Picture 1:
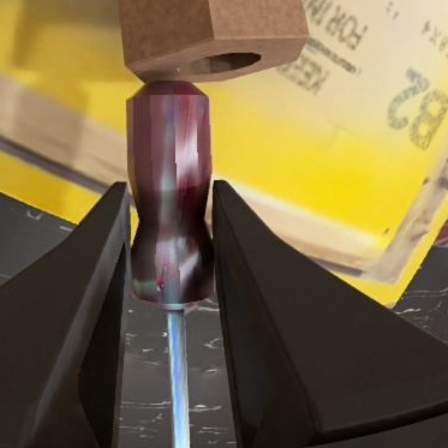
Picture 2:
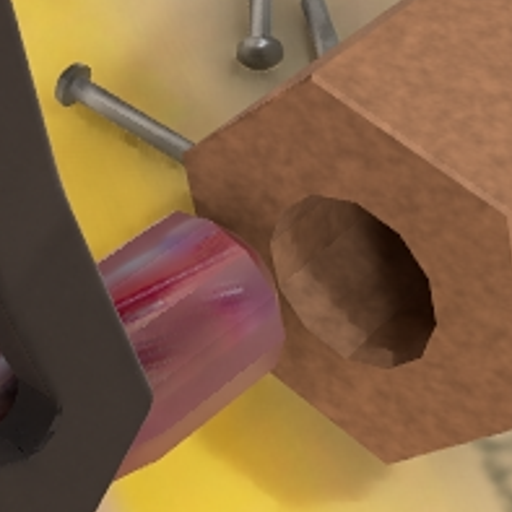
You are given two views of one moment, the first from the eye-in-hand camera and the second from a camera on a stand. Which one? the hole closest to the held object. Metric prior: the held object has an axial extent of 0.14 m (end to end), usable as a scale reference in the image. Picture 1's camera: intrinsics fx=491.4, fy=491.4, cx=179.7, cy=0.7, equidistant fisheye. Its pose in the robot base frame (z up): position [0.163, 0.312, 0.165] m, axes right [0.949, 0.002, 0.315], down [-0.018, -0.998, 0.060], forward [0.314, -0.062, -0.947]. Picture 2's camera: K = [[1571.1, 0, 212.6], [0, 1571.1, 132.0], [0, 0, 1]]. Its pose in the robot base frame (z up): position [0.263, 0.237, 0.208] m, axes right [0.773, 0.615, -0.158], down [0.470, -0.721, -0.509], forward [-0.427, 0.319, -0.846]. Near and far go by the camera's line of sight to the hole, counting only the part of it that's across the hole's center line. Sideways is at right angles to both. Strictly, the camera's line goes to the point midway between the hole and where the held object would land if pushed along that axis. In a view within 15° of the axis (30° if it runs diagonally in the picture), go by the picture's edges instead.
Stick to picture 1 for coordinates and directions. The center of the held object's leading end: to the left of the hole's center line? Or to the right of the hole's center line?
left
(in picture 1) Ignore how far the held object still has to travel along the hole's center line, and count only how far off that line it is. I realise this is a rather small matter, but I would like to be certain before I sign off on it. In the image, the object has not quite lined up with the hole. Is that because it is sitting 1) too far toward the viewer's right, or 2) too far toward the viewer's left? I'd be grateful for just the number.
2
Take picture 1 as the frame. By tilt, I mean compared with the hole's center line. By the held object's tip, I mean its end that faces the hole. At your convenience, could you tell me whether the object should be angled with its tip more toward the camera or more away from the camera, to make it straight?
Away
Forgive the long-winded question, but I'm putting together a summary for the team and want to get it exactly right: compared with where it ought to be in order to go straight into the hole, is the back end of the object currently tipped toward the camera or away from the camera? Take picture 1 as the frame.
Away
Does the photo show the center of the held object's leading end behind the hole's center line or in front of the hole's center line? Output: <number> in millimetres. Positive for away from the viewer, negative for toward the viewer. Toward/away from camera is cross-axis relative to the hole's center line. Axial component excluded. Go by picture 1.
1
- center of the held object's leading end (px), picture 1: (167,83)
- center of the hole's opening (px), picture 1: (219,64)
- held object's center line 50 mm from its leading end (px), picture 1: (174,281)
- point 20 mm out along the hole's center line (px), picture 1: (231,143)
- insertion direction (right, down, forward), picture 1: [-0.13, -0.93, 0.35]
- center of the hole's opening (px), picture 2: (350,283)
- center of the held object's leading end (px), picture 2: (239,275)
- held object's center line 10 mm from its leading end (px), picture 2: (176,321)
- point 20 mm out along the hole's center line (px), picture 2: (236,383)
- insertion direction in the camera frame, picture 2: [0.62, -0.44, 0.65]
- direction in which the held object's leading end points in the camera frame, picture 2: [0.69, -0.45, 0.56]
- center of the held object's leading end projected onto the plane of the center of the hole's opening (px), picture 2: (254,263)
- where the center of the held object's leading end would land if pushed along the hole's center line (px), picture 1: (166,73)
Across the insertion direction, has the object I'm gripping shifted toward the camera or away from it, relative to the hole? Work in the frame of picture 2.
It has shifted away from the camera.
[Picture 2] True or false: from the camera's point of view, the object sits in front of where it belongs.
False
